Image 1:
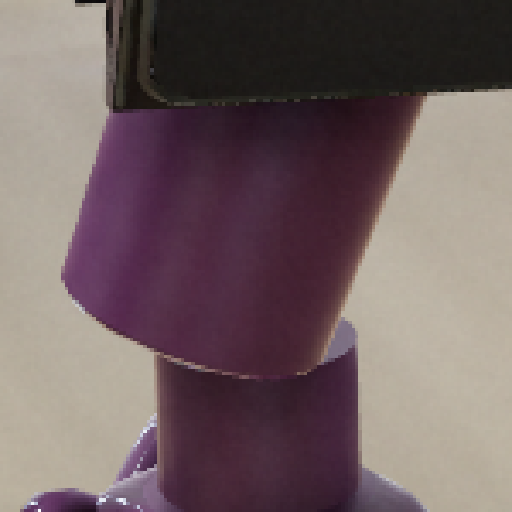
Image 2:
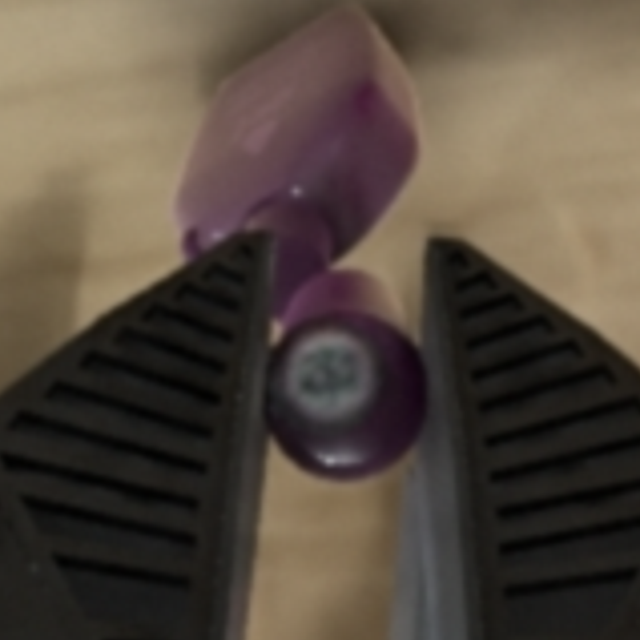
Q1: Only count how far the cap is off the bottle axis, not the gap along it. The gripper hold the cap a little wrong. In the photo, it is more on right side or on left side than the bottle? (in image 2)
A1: Right side
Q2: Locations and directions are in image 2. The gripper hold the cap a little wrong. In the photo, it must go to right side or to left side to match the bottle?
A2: Left side
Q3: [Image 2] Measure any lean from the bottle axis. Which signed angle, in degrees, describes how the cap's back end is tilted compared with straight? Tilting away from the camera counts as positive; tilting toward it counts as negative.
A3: -20°
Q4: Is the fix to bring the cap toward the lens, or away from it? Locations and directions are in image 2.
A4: Toward the lens, 4 mm.
